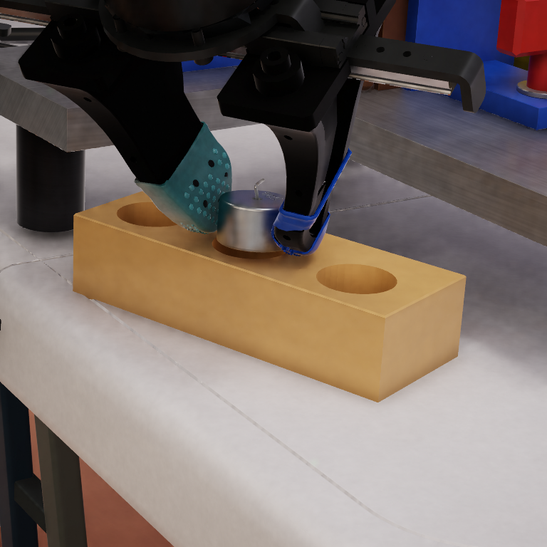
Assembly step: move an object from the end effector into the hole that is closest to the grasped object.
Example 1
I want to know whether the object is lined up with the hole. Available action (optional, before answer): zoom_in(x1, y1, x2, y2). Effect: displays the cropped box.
zoom_in(190, 140, 340, 290)
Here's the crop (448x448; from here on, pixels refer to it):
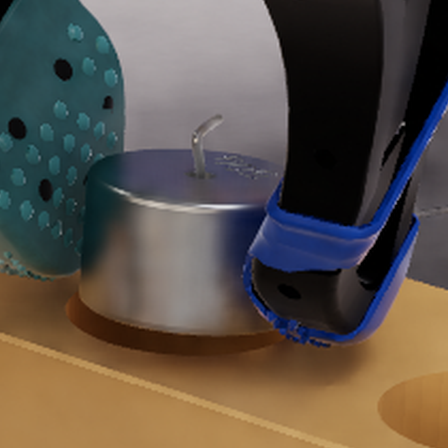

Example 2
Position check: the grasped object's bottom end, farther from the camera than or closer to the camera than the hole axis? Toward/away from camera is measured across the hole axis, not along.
Closer

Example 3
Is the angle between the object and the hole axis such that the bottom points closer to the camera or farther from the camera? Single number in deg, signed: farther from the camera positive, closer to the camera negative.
-5

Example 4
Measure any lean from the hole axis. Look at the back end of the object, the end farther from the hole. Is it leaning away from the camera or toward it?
Away
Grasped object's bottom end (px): (190, 306)
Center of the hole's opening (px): (182, 313)
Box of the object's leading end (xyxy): [78, 275, 302, 338]
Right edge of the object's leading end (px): (302, 314)
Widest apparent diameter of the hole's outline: 232 px
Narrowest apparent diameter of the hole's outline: 81 px
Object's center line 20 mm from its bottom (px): (204, 128)
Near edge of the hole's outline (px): (179, 355)
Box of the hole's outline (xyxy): [65, 273, 297, 355]
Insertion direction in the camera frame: [-0.05, 0.93, 0.36]
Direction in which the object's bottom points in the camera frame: [-0.08, 0.96, 0.28]
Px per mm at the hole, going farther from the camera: 3.2
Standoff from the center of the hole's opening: 0.23 cm
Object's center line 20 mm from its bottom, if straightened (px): (199, 132)
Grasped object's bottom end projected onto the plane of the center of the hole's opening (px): (189, 325)
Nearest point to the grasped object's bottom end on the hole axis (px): (183, 294)
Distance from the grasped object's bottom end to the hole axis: 0.38 cm
